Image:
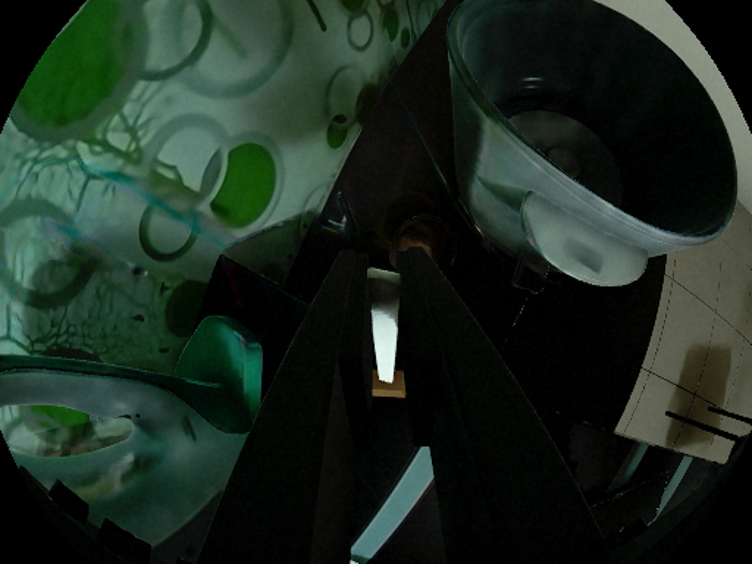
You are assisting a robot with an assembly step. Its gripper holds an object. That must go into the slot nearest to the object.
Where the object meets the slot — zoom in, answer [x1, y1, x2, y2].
[340, 300, 490, 450]
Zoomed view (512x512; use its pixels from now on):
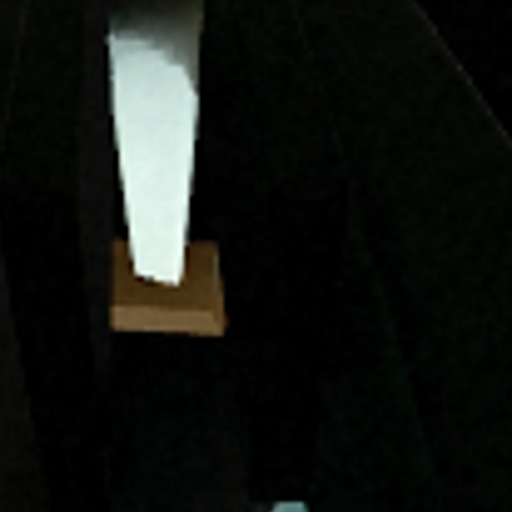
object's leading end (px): (157, 270)
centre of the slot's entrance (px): (161, 271)
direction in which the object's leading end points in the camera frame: [0.04, 0.52, 0.85]
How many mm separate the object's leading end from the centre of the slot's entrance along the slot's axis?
Hard to tell from nearly end-on: roughly 0 to 10 mm. A side view would settle it.
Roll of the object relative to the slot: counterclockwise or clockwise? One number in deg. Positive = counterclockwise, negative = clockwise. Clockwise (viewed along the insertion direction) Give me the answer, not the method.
-11
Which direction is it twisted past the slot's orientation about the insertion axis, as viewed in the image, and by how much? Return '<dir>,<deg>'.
clockwise,11
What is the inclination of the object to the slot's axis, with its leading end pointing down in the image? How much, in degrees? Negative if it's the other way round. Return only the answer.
0
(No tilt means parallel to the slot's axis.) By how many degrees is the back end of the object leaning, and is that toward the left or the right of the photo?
7°, toward the right.
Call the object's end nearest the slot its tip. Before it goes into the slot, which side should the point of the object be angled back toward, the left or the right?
It should be angled back toward the right.
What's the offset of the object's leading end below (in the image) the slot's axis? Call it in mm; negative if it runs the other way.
0.4
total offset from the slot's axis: 0.5 mm
